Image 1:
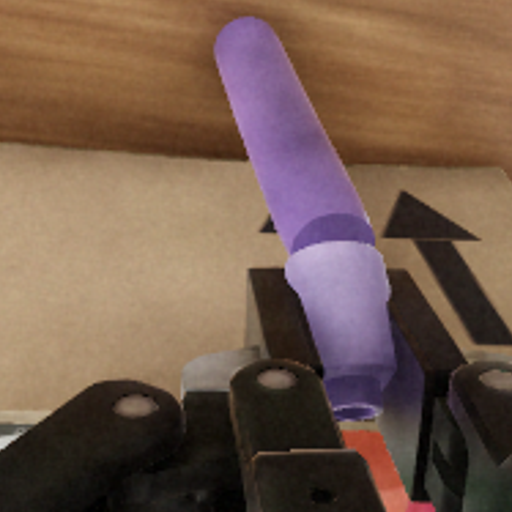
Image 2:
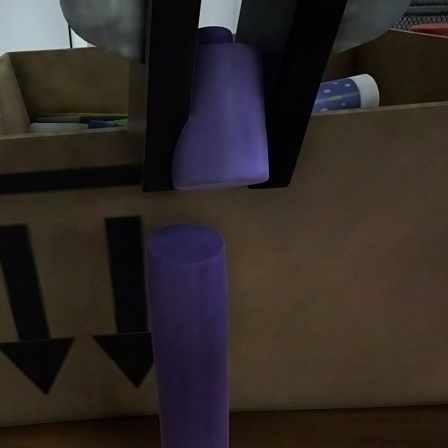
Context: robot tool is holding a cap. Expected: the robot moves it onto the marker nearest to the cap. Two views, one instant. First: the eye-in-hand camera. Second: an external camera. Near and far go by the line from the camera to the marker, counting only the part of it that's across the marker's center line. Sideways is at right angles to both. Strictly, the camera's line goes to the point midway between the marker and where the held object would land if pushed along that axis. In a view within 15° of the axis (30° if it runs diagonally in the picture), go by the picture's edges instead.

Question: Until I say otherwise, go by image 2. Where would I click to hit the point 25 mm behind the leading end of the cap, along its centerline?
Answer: (208, 42)
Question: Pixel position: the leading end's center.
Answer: (220, 185)
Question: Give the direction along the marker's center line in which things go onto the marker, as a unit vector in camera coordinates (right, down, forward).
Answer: [0.08, 0.91, 0.41]
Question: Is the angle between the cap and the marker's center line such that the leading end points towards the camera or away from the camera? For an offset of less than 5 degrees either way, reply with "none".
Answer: towards
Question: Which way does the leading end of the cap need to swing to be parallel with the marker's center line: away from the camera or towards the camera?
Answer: away
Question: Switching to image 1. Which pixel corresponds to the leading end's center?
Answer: (333, 260)
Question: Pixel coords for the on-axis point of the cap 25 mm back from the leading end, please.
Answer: (350, 407)
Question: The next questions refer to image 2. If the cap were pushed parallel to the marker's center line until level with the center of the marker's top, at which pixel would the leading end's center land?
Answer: (219, 261)
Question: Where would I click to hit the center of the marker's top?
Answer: (184, 241)
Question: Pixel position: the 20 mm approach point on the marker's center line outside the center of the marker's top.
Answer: (182, 146)
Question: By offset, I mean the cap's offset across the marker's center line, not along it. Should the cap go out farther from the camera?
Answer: Yes
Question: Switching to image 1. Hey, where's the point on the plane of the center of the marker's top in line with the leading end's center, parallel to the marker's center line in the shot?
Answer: (313, 210)
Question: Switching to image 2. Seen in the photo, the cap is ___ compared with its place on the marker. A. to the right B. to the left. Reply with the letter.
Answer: A
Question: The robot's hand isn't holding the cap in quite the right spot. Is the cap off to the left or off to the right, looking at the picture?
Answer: It's off to the right.
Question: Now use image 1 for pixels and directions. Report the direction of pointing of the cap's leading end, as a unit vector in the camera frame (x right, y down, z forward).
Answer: [0.00, -0.89, 0.46]
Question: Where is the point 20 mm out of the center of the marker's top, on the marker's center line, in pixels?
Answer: (360, 317)
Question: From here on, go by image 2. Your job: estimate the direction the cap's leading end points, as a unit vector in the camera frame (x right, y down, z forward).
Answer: [0.07, 1.00, -0.07]
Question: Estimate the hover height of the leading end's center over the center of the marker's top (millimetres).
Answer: 15.3 mm
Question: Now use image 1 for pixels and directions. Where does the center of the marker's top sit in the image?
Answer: (333, 248)
